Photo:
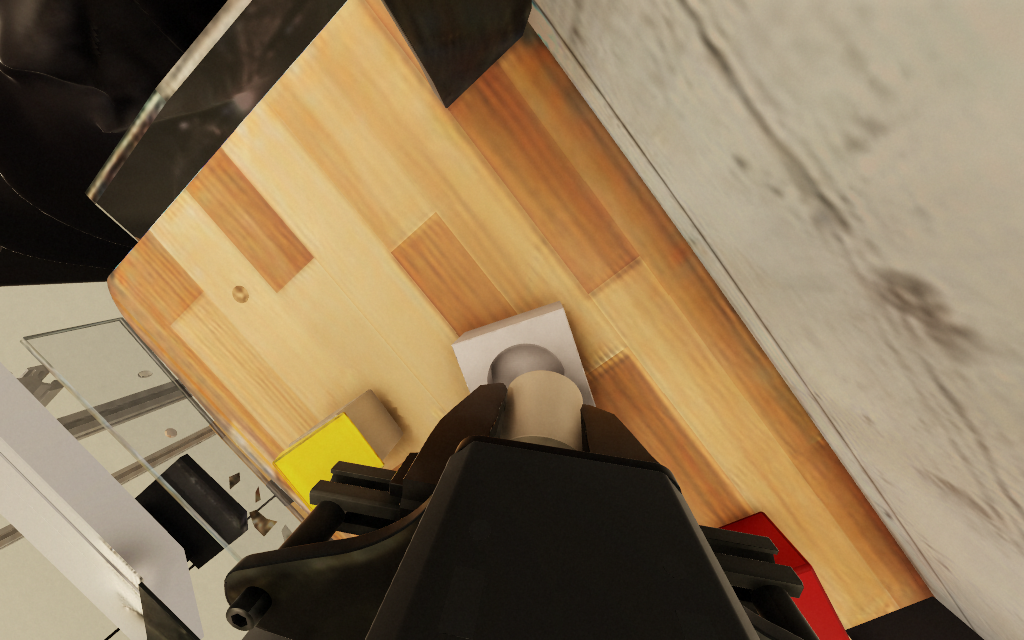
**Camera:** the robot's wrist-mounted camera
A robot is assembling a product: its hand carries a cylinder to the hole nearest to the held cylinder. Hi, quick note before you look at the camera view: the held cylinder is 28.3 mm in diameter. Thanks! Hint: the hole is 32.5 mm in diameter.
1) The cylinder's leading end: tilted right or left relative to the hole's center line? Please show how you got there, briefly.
Leading end at (543, 400)
10 mm back along its center line: (542, 420)
If it were straight, that would be at (543, 413)
The difference has a component of 1.3 px left
At about 2.94 px/mm, that's 1.3 / 2.94 = 0.4 mm
Its tail end leans asin(0.4 / 10) = 2° that way, so its leading end points right
Final answer: Right
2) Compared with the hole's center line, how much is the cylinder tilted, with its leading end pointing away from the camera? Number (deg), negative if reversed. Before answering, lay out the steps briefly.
Leading end at (543, 400)
10 mm back along its center line: (542, 420)
If it were straight, that would be at (543, 413)
The difference has a component of 8.3 px away from the camera
At about 2.71 px/mm, that's 8.3 / 2.71 = 3.1 mm
Its tail end leans asin(3.1 / 10) = 18° that way, so its leading end points toward the camera
Final answer: -18
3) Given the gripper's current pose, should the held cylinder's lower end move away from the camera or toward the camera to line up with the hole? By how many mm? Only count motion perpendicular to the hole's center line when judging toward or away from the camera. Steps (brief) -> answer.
Leading end at (543, 400), hole at (526, 382)
Gap along the axis ≈ 12.0 mm
Pushed straight in, it lands at (543, 387)
Its miss has a component of 4.5 px away from the camera
Scale that way ≈ 2.3 px/mm
Offset = 4.5 / 2.3 = 2.0 mm
Final answer: Toward, 2.0 mm
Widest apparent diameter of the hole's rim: 80 px
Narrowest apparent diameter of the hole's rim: 74 px
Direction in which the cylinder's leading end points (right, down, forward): [0.14, -0.47, 0.87]
